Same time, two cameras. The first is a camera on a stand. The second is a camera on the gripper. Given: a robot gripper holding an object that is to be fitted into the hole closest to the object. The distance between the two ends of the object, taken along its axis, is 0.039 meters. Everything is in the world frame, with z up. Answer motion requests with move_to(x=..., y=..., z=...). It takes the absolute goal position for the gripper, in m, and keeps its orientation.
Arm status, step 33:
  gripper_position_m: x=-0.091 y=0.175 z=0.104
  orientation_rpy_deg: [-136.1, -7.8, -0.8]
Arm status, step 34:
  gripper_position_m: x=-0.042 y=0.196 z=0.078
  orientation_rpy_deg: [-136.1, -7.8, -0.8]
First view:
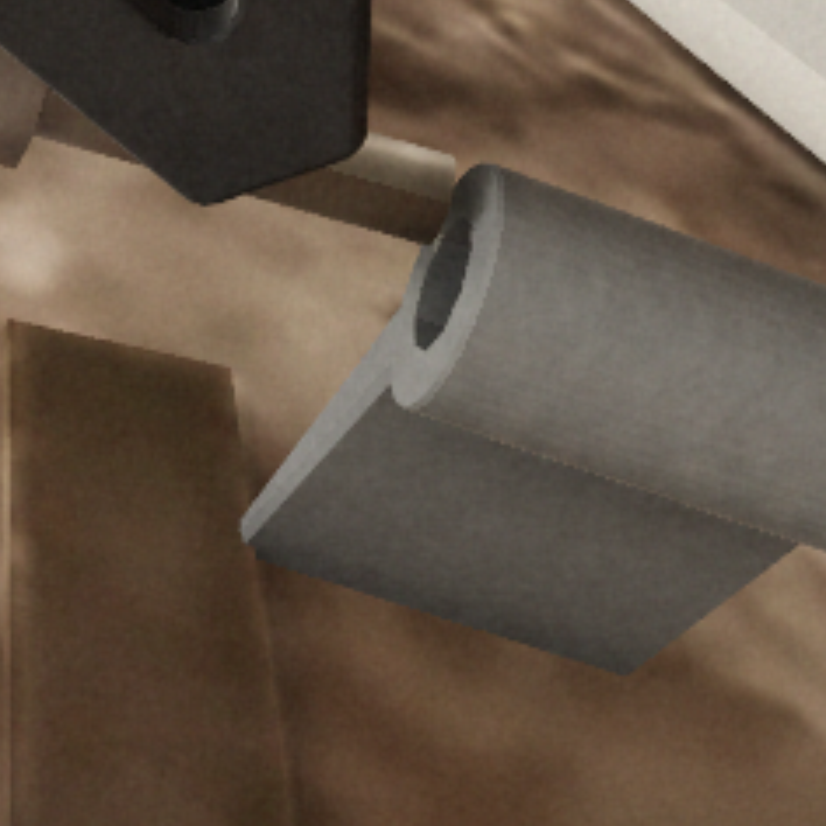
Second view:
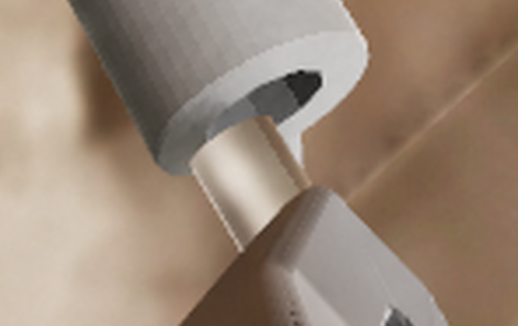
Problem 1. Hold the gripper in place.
move_to(x=-0.042, y=0.196, z=0.078)

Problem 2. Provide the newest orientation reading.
[-136.1, -7.8, -0.8]
